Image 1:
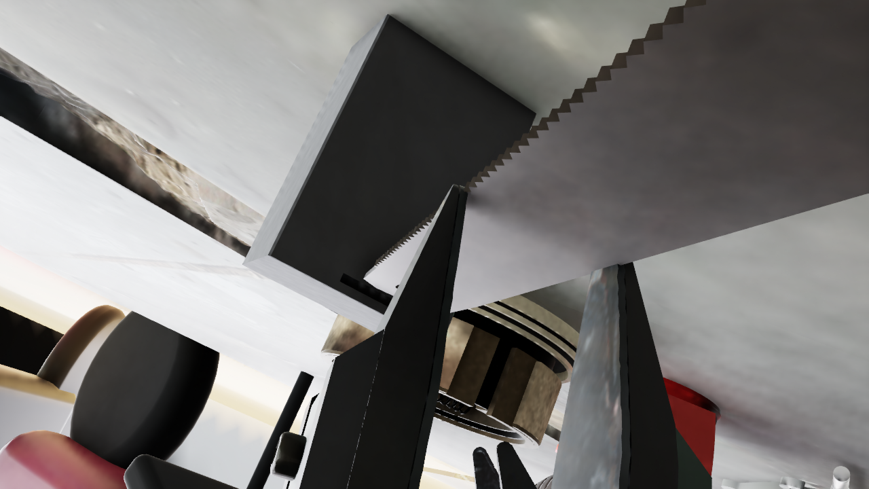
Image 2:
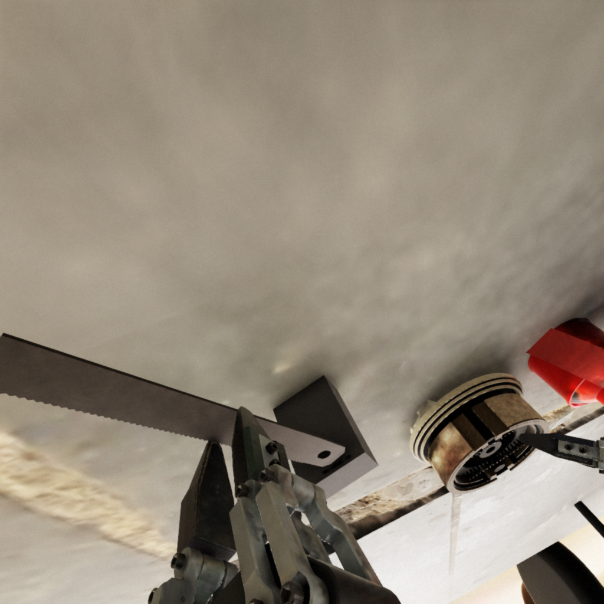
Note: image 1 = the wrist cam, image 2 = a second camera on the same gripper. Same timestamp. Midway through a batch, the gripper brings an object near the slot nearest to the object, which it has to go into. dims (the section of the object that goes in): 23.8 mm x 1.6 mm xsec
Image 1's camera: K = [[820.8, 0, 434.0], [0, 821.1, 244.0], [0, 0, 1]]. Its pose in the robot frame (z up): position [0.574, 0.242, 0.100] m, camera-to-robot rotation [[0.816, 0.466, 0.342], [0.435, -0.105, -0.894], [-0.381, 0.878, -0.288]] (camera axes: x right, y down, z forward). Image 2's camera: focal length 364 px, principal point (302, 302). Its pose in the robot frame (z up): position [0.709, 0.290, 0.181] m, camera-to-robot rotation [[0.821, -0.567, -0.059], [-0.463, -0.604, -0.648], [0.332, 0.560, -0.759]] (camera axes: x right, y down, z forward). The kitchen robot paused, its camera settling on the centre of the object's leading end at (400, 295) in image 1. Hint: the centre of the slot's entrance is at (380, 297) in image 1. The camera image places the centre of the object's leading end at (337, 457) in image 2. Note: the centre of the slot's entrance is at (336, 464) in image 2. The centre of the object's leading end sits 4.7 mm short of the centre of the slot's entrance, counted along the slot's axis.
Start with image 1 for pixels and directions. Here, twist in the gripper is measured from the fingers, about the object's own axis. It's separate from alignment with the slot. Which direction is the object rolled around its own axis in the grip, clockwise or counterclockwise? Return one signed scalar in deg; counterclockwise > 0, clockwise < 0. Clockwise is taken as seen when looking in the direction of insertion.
-7

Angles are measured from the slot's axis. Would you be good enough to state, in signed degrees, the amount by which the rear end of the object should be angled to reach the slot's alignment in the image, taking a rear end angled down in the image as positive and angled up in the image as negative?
+4°

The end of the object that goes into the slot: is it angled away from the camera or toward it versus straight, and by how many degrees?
Away from the camera, 12°

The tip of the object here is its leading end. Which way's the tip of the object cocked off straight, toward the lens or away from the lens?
Away

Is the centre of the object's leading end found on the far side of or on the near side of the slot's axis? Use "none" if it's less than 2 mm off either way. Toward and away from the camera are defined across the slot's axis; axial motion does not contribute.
far side

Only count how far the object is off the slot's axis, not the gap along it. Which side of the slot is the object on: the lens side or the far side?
the far side
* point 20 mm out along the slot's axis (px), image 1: (409, 293)
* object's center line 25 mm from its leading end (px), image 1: (419, 286)
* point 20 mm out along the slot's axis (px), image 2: (325, 455)
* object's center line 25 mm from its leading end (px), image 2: (317, 451)
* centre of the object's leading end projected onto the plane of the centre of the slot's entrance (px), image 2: (339, 459)
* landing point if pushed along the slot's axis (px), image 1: (393, 296)
